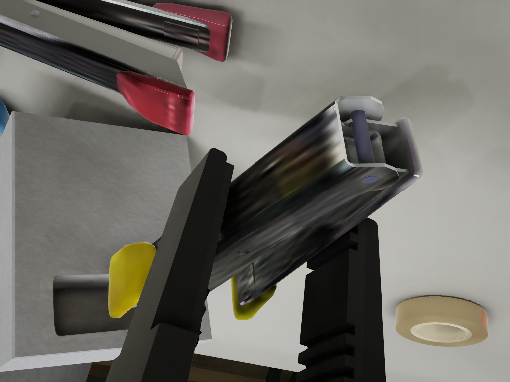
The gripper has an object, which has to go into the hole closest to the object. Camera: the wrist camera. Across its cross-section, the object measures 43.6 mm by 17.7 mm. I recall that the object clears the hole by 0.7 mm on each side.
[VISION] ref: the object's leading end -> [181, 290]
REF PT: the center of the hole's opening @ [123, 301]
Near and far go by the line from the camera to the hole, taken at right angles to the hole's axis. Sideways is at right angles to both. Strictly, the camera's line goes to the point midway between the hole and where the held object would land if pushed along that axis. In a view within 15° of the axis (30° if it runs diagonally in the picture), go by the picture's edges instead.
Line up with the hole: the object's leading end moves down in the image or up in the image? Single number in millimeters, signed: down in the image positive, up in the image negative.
-5.8

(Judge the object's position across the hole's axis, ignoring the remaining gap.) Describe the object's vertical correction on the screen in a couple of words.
Move it up

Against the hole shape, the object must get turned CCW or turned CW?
CCW

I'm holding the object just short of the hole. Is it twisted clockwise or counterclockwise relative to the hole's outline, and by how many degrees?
Clockwise, 7 degrees.

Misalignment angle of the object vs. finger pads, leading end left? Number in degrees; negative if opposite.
0

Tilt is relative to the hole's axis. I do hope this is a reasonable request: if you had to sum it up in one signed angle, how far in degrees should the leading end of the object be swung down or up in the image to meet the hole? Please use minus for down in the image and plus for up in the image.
+4°

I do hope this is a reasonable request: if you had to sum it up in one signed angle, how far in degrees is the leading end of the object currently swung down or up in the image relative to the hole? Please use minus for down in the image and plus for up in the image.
-4°

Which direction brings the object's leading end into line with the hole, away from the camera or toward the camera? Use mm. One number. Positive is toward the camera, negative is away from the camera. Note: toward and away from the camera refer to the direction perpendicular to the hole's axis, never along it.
+3.7

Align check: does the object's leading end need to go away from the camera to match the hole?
no

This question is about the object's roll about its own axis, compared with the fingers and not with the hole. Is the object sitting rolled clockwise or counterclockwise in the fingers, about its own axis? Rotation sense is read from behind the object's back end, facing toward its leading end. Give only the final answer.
counterclockwise

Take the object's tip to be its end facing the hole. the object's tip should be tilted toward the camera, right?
yes

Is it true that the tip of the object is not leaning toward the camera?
Yes

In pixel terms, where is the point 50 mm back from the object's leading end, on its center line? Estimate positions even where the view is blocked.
[263, 228]

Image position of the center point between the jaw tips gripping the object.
[278, 206]

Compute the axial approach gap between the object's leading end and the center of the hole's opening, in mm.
31.6 mm

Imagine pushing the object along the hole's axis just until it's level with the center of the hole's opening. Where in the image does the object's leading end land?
[140, 312]

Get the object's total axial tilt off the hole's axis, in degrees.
5°
